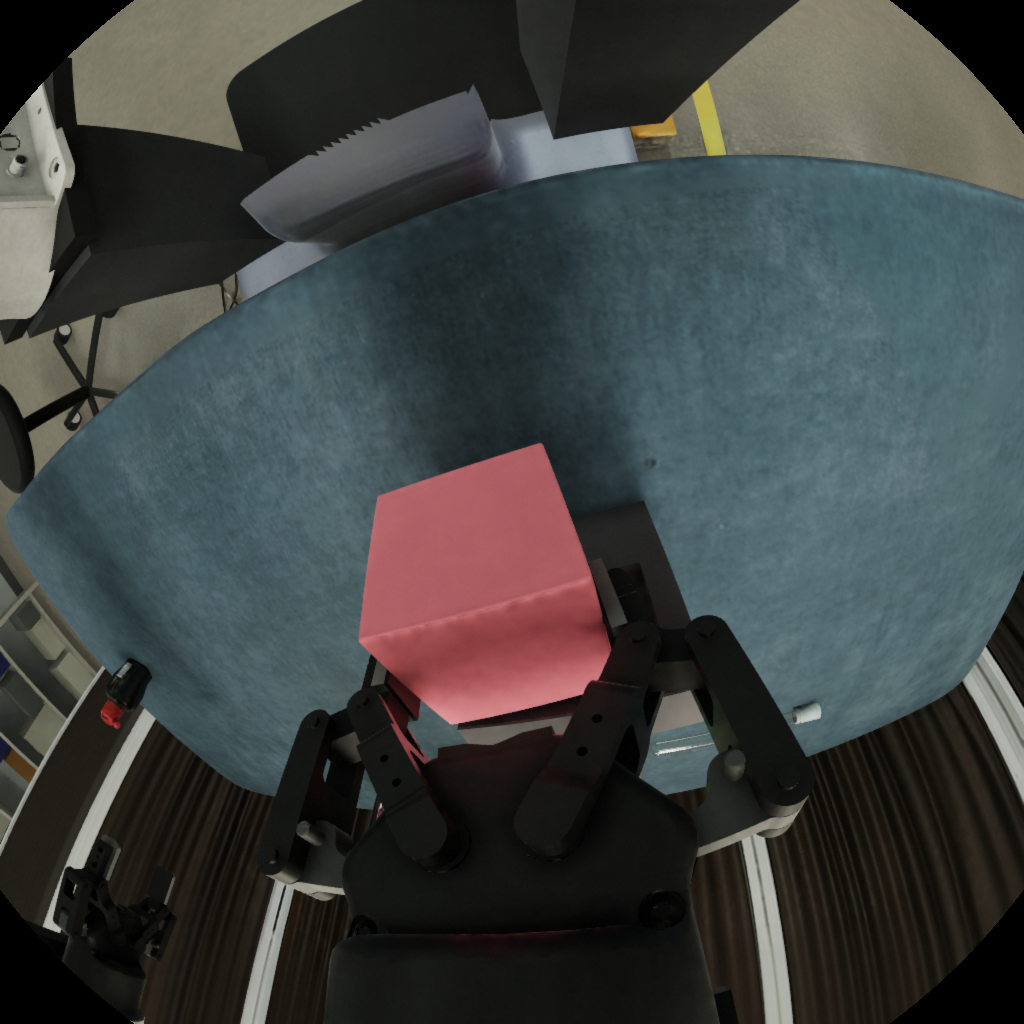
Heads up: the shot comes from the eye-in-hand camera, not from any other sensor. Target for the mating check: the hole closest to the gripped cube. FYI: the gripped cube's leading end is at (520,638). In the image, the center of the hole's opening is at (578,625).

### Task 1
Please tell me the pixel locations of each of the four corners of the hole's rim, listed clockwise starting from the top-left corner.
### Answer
(508,591), (639,561), (670,667), (501,700)

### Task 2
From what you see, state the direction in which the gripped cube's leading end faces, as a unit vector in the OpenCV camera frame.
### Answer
[0.28, 0.71, 0.65]

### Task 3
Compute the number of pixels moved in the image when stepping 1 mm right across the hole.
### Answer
2.2

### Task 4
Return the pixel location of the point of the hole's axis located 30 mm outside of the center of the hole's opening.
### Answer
(563,578)

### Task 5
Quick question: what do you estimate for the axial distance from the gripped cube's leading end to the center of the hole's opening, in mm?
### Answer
9.4 mm

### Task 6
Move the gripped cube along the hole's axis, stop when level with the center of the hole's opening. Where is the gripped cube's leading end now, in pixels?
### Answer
(526,651)

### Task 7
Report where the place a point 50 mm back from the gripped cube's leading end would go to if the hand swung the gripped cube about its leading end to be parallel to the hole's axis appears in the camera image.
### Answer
(481,551)

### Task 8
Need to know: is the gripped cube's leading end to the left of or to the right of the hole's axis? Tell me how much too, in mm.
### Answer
Left, 26.6 mm

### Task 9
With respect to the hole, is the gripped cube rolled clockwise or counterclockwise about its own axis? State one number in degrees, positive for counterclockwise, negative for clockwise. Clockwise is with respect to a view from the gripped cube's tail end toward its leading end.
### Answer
6

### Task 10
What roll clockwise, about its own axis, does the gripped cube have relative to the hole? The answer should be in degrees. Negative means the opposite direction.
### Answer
-6

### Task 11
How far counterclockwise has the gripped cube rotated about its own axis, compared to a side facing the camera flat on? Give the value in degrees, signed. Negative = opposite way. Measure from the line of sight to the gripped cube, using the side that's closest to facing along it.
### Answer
-16

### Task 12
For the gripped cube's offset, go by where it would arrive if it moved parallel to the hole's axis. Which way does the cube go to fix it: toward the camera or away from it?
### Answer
Away from the camera, 3.5 mm.

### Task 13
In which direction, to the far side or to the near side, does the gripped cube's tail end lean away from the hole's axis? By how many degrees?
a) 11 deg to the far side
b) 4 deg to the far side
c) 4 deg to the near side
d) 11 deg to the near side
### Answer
d

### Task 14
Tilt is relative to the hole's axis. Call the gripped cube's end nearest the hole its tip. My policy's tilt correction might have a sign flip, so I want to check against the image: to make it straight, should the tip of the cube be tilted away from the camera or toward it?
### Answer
The tip should be tilted toward the camera.
